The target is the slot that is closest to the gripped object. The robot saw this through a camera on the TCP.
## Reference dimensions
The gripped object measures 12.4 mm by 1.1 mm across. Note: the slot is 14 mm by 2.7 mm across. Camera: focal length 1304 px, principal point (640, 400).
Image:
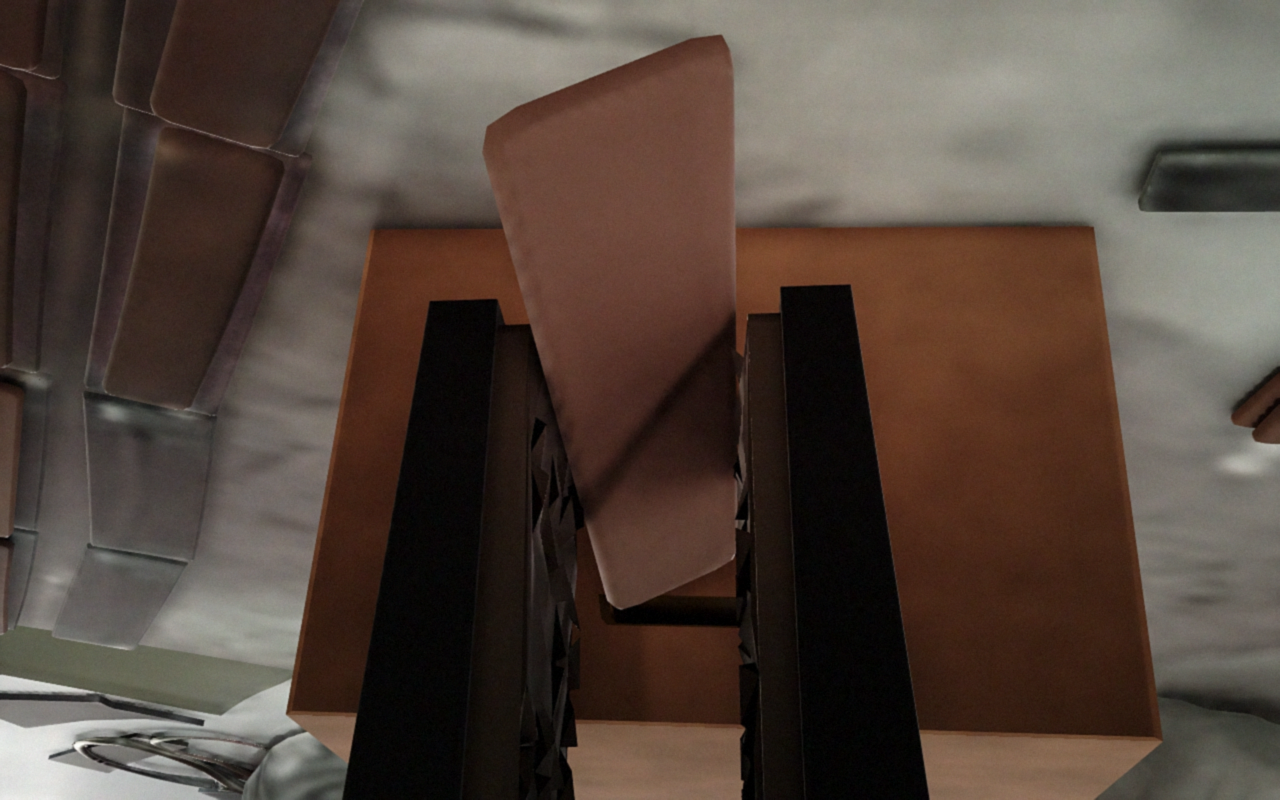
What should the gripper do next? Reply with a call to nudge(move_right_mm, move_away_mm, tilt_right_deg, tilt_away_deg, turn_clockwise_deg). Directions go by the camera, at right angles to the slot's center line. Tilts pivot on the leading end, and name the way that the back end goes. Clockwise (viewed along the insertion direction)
nudge(0.1, 0.5, 0, 0, 27)

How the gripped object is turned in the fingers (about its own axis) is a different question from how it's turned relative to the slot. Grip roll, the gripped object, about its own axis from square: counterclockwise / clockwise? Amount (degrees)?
25° counterclockwise
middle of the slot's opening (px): (681, 611)
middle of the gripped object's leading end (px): (676, 584)
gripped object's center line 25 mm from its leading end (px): (660, 466)
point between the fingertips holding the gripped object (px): (651, 409)
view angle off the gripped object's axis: 20°
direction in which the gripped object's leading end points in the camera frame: [0.07, 0.46, 0.88]
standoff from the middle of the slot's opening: 8.9 mm
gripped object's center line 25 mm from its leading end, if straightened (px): (657, 465)
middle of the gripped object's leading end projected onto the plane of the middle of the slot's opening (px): (681, 616)
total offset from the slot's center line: 0.5 mm
